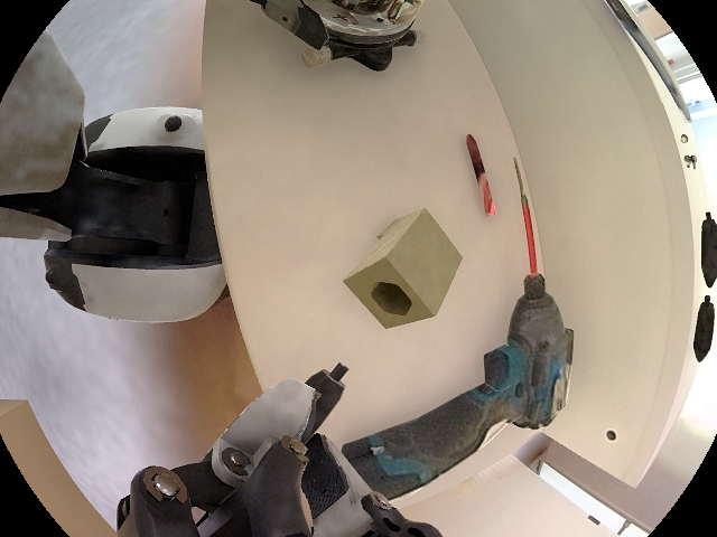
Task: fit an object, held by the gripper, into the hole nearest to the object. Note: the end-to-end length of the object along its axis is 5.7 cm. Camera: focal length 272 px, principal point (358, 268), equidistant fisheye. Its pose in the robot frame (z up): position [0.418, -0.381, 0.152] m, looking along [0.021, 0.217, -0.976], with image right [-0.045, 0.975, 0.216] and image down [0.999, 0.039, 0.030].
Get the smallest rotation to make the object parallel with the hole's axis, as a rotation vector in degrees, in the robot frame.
[-16, -22, -8]
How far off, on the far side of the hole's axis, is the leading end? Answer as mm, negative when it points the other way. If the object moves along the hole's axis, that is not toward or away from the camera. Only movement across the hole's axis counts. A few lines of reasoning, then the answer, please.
Leading end at (344, 365), hole at (390, 299)
Gap along the axis ≈ 35.0 mm
Pushed straight in, it lands at (383, 310)
Its miss has a component of 13.3 px away from the camera
Scale that way ≈ 1.25 px/mm
Offset = 13.3 / 1.25 = 10.6 mm
Answer: 10.6
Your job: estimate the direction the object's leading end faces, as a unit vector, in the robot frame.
[-0.79, 0.61, -0.07]
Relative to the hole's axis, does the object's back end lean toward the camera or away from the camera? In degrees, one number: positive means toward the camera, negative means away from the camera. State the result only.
-28
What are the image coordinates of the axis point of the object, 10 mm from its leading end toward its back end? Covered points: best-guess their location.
(329, 383)
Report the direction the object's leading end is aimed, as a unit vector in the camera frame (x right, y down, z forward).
[0.61, -0.77, 0.18]
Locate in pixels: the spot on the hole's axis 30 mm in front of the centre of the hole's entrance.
(356, 348)
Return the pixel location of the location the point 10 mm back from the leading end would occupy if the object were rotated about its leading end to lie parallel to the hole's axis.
(330, 383)
